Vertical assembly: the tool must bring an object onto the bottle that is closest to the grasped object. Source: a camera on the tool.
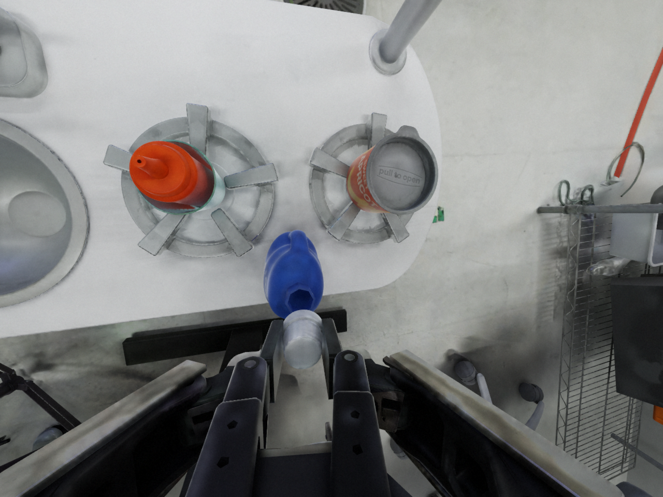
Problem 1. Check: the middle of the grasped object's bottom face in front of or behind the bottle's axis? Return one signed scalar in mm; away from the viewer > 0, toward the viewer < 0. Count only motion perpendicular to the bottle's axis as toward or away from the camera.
10.3

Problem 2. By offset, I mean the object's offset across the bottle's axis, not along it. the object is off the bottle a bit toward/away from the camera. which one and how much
away, 10.3 mm

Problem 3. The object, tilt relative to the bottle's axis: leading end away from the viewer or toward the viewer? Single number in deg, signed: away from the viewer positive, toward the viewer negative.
-2

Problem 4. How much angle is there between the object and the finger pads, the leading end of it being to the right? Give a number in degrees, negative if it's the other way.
-1
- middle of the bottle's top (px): (300, 301)
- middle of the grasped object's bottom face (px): (302, 328)
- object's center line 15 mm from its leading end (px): (302, 343)
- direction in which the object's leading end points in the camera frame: [-0.11, -0.21, 0.97]
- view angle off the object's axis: 31°
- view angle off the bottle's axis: 21°
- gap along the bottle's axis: 15.8 mm
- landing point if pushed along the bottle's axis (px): (300, 317)
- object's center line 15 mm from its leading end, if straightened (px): (306, 341)
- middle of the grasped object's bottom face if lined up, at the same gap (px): (303, 310)
